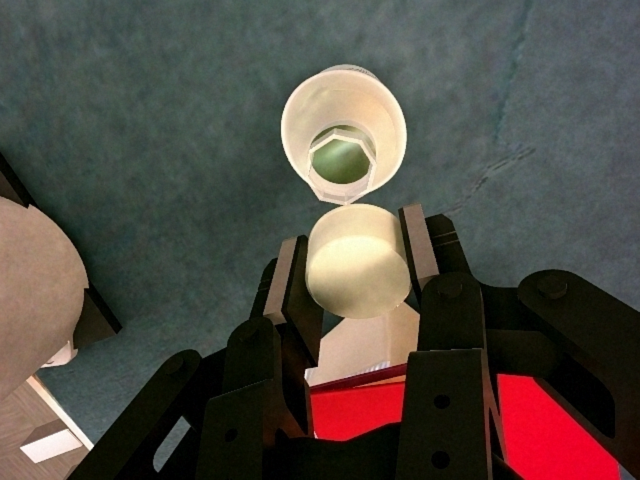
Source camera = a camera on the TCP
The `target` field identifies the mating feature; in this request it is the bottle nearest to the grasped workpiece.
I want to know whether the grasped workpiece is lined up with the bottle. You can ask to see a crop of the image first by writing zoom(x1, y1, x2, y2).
zoom(240, 110, 470, 340)
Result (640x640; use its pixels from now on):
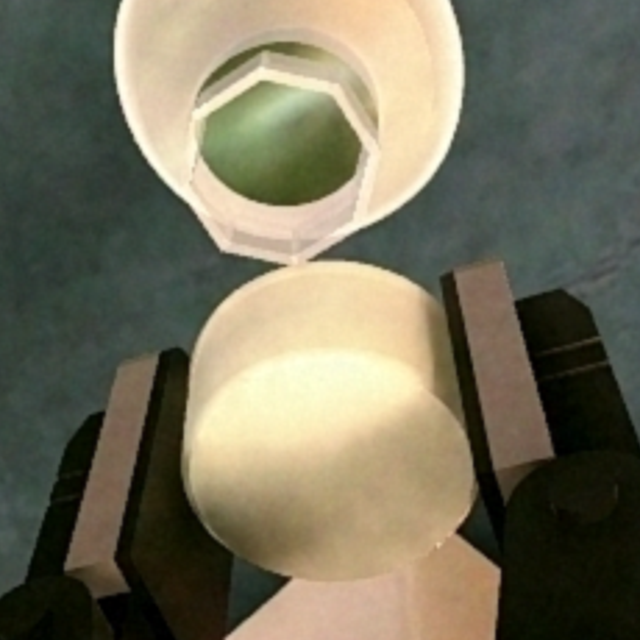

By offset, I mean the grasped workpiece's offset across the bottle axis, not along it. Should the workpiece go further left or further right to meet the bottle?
left

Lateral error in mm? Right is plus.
7 mm

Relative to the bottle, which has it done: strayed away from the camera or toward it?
away

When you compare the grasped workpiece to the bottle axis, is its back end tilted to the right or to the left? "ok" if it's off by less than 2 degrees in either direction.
ok

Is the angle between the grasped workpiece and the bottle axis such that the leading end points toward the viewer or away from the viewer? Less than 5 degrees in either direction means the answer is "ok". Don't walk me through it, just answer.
Toward

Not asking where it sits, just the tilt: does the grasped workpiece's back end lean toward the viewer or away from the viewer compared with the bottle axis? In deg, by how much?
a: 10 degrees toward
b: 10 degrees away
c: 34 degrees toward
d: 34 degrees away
b

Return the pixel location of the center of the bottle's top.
(278, 170)

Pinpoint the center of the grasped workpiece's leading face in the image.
(328, 383)

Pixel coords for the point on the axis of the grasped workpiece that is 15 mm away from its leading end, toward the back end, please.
(330, 466)

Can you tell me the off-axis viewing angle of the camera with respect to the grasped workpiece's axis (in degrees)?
35 degrees

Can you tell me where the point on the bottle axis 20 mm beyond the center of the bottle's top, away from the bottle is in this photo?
(273, 215)

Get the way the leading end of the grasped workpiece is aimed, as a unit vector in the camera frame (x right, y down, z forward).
[0.06, -0.55, 0.83]

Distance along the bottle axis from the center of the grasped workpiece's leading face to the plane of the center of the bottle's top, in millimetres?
Can't tell exactly from nearly end-on: probably 21 to 38 mm. A look from the side would help.

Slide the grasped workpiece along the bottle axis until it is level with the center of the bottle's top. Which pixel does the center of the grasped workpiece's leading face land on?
(326, 301)

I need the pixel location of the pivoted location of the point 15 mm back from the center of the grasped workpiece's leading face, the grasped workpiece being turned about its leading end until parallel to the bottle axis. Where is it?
(330, 444)
